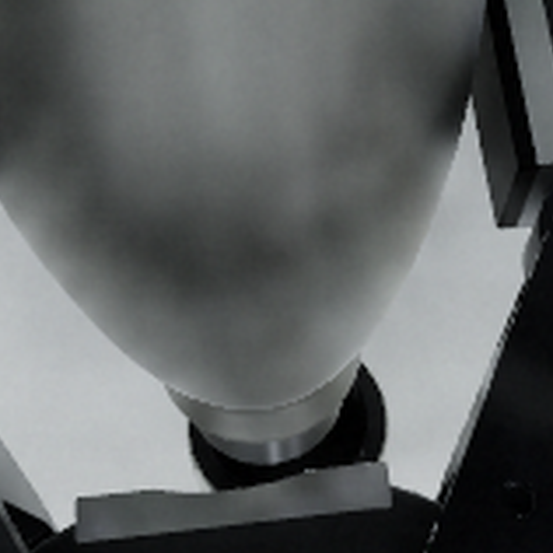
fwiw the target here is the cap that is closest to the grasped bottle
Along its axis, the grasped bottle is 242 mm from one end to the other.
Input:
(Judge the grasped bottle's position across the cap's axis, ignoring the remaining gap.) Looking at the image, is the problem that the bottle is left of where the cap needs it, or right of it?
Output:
It's left of it.
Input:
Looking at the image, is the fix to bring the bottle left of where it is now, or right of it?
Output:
The fix is to bring it right.
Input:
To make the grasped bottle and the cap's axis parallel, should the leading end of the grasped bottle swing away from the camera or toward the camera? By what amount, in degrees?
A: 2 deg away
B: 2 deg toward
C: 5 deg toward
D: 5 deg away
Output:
C
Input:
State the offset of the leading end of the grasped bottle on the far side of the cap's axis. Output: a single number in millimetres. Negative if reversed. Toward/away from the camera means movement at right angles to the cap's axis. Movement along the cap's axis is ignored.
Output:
+2.2
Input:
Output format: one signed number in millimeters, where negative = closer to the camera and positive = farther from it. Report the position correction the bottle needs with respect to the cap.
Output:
-2.2
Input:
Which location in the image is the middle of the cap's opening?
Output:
[286, 416]
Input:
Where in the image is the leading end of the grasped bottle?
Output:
[265, 387]
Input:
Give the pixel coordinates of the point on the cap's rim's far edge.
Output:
[278, 346]
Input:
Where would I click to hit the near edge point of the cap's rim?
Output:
[296, 493]
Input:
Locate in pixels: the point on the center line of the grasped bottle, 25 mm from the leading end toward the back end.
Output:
[257, 330]
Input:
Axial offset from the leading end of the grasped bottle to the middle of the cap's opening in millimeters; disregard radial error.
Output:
8.9 mm
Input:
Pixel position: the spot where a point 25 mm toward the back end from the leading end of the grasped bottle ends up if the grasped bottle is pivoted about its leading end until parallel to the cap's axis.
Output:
[257, 320]
